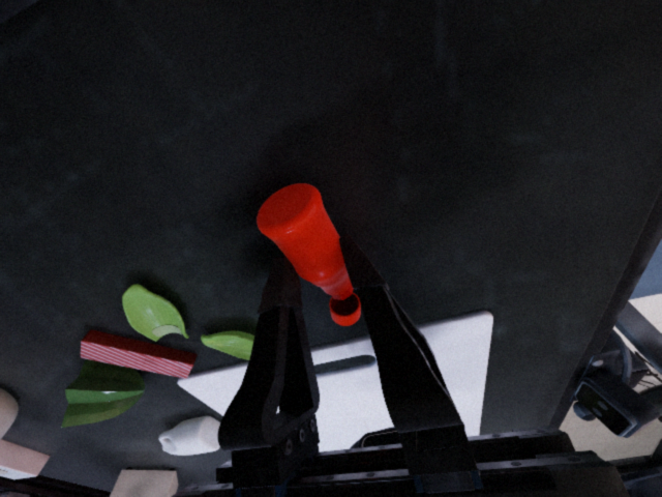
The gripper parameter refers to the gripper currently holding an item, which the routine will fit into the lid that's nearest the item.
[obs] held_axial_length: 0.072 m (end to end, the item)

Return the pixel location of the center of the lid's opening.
(344, 303)

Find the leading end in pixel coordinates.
(342, 289)

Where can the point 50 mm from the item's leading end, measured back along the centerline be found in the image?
(306, 236)

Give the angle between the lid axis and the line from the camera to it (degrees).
34°

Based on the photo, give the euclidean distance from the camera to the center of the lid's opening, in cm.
17.1 cm

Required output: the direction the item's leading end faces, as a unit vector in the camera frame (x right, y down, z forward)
[0.37, 0.61, 0.70]

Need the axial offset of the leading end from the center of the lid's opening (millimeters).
13.3 mm

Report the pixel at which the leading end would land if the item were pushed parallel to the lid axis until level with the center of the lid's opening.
(343, 301)

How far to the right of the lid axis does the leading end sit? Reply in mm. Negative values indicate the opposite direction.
-0.6

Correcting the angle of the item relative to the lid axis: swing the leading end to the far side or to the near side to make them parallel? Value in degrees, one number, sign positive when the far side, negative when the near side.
-3

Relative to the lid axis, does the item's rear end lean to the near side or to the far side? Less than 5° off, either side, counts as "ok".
ok

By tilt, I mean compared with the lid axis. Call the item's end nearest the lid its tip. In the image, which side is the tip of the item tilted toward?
Right

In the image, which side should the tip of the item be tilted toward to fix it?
Left

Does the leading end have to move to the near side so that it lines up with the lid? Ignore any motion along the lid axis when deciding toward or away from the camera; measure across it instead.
Yes
